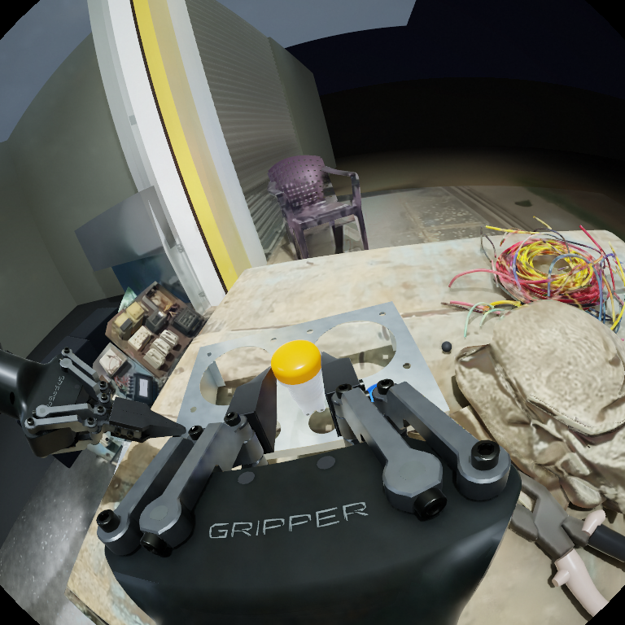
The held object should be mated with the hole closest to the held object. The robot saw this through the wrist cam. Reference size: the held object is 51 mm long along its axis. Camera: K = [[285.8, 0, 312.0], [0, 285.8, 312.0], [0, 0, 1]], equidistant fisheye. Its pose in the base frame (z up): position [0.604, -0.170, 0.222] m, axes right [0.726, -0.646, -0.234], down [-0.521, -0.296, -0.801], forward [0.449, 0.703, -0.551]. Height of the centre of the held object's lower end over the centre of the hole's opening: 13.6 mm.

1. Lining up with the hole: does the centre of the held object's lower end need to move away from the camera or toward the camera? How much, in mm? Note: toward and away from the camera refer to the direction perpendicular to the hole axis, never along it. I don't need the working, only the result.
Toward, 2 mm
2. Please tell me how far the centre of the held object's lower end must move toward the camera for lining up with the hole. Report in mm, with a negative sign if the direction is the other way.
2
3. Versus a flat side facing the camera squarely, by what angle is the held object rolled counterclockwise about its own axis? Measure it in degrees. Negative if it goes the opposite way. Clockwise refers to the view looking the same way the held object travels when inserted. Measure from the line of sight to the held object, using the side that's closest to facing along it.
-4
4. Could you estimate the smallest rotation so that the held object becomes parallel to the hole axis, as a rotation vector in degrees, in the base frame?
[-1, 0, 0]
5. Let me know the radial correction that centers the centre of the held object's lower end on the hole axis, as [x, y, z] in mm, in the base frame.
[1.7, -3.5, 0.0]
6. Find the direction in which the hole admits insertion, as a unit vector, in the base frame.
[0.00, 0.00, -1.00]
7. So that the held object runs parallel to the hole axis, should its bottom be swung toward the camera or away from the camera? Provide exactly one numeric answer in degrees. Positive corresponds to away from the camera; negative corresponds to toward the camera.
-1
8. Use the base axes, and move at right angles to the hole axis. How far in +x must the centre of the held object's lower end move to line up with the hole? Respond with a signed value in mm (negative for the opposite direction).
2
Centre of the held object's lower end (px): x=313, y=407
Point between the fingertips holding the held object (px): x=296, y=361
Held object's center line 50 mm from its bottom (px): x=293, y=353
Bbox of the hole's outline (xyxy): [308, 407, 339, 433]
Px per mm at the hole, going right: 1.5
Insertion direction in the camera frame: [0.23, 0.80, 0.55]
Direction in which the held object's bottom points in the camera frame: [0.22, 0.79, 0.57]
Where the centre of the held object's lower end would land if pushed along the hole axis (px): x=318, y=419
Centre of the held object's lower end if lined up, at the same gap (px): x=319, y=409
